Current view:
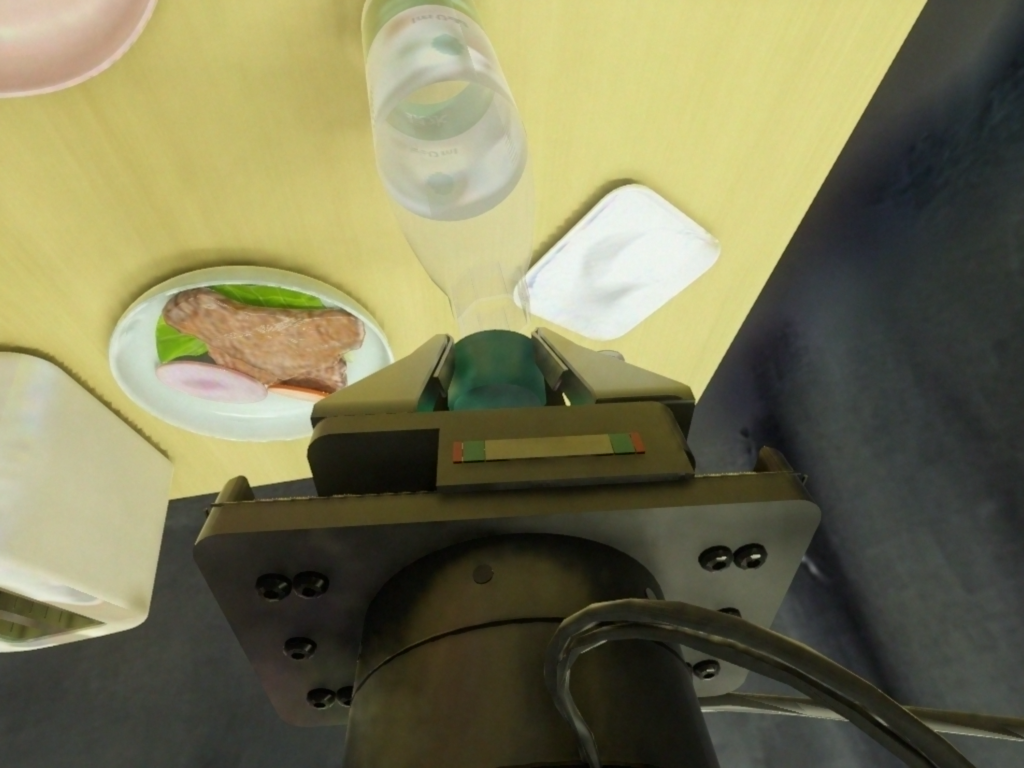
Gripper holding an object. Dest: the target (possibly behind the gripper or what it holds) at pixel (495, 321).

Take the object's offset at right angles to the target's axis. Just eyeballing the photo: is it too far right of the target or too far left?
It's too far left.
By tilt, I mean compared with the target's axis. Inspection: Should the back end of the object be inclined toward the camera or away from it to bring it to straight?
The back end should be inclined 2° away from the camera.
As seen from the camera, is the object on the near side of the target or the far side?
far
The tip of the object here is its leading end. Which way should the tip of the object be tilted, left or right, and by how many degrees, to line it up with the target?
Left, 9 degrees
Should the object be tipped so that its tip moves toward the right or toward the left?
Its tip should move toward the left.
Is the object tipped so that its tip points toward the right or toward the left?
Its tip points toward the right.
